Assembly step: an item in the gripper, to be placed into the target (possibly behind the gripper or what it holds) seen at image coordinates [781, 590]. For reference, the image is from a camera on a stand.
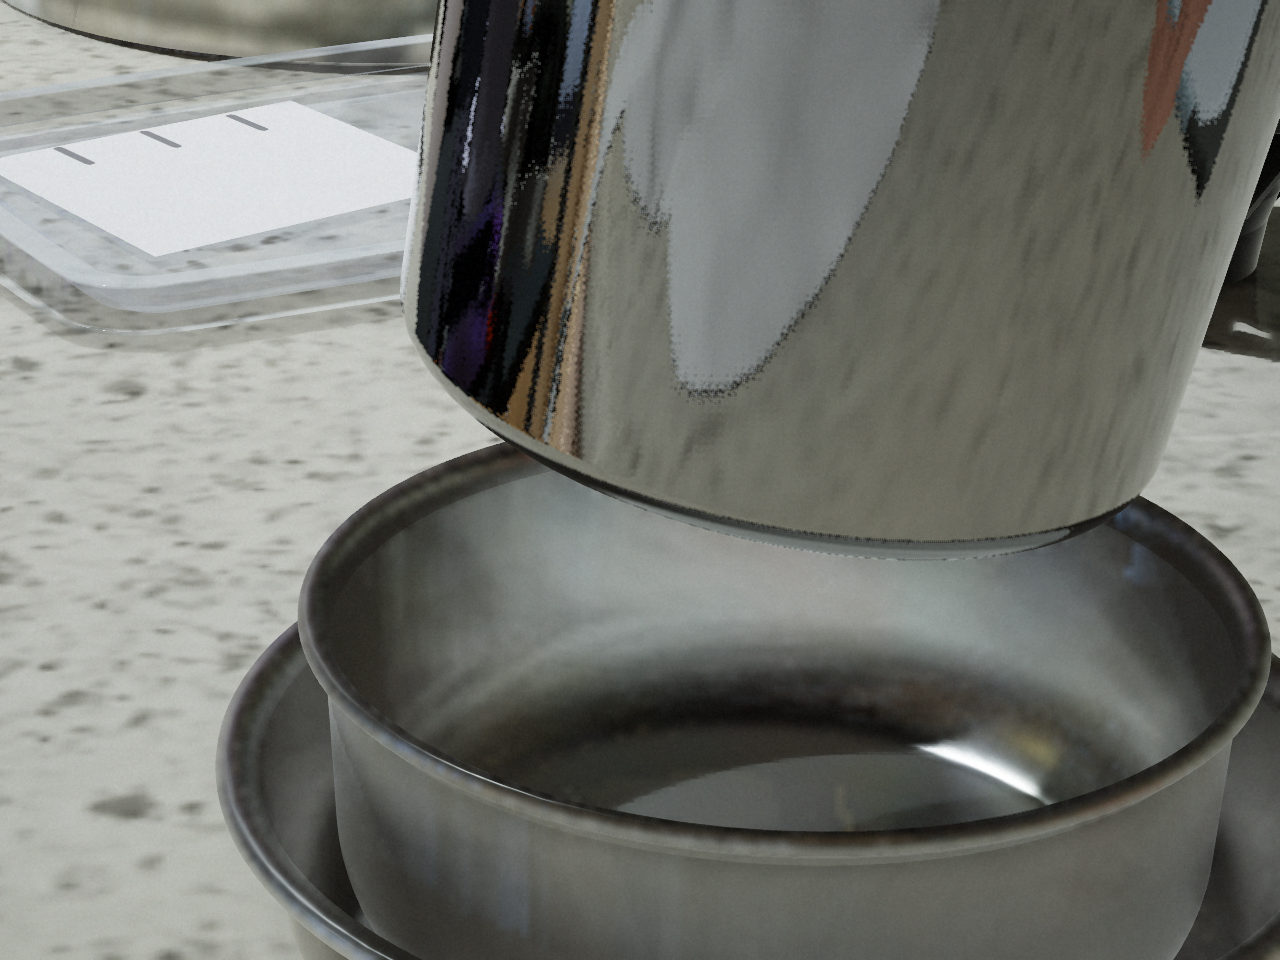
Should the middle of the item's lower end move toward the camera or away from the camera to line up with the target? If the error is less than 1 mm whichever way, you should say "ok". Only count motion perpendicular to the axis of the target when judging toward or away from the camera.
Toward

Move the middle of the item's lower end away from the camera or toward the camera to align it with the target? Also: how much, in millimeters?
Toward, 10.8 mm

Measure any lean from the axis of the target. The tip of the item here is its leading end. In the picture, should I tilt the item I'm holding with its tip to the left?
No

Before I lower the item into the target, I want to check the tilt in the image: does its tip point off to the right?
No

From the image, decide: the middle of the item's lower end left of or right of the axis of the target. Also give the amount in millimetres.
Left, 1.5 mm

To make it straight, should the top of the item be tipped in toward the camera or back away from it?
It should be tipped 4 degrees back away from the camera.

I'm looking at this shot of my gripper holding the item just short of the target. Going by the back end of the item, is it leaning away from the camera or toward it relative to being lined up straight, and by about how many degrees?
Toward the camera, 4°
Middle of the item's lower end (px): [778, 372]
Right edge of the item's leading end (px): [1147, 446]
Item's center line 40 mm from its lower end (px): [854, 48]
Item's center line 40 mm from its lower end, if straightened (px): [792, 34]
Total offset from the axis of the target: 10.9 mm
